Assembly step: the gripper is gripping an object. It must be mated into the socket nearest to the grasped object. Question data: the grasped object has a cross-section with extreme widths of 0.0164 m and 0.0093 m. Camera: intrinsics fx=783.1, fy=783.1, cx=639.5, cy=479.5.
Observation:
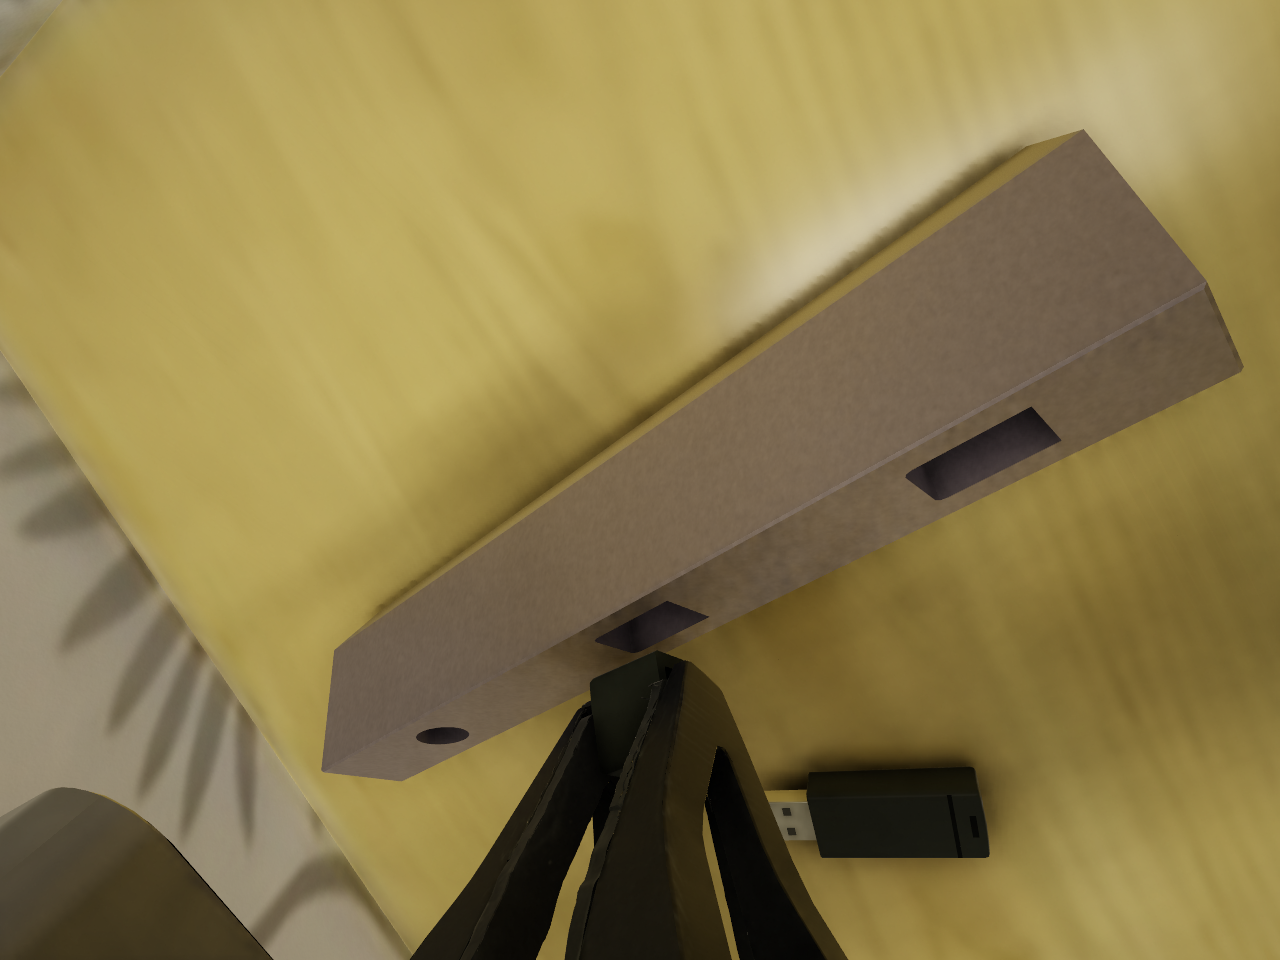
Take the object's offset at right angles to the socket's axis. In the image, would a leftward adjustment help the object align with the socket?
No
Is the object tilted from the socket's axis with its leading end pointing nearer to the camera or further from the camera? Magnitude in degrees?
1 deg nearer
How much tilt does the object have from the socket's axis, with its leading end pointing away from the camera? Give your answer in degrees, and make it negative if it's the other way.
-1
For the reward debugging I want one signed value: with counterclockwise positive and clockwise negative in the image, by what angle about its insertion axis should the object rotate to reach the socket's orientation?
5°
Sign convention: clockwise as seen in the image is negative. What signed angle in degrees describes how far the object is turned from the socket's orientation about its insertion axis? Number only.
-5
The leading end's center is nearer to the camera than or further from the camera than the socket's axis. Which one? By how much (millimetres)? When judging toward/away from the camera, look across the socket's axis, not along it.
10 mm further
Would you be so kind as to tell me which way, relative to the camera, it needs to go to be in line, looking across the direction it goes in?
Toward the camera
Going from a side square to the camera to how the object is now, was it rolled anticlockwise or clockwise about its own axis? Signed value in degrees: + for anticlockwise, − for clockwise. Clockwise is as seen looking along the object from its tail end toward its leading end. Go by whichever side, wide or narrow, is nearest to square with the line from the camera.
35
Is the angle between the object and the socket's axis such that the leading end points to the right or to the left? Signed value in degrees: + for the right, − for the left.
-1
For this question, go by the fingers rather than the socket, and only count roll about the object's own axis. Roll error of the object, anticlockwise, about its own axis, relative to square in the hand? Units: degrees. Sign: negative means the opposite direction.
1
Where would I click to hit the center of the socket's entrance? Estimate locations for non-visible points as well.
(650, 628)
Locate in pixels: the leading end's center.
(635, 669)
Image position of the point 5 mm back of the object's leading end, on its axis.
(639, 696)
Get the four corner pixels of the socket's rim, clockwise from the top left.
(591, 640), (667, 600), (709, 616), (635, 654)
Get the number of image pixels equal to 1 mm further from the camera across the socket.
2.3
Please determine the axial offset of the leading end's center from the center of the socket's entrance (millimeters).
3
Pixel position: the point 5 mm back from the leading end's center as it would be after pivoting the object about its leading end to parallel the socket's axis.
(638, 695)
